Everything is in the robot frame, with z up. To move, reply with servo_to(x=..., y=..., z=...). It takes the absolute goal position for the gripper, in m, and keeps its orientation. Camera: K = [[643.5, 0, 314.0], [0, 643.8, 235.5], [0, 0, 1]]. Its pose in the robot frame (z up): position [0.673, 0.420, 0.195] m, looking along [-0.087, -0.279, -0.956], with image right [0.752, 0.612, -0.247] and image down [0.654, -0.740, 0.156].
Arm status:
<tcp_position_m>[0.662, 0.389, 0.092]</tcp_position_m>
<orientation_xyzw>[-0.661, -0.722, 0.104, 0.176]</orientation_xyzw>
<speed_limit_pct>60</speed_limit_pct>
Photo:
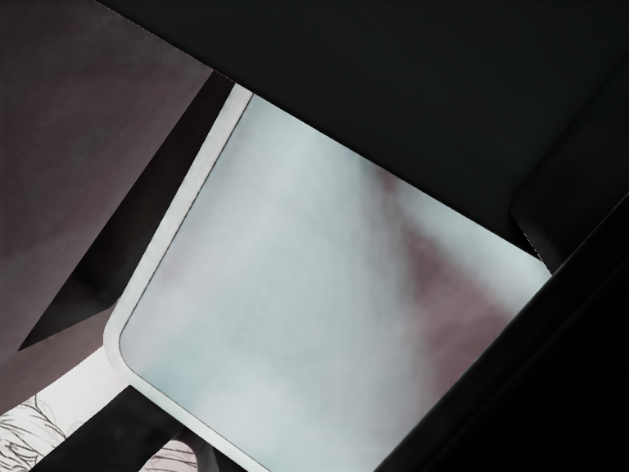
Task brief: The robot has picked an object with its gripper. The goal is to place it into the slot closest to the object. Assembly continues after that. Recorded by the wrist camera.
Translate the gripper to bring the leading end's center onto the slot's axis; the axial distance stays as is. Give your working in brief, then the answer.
Now at [0.662, 0.389, 0.092]
Move by [0.000, 0.000, 0.002]
x: 0.662 + 0.000 = 0.662
y: 0.389 + 0.000 = 0.389
z: 0.092 + 0.002 = 0.094
Answer: servo_to(x=0.662, y=0.389, z=0.094)
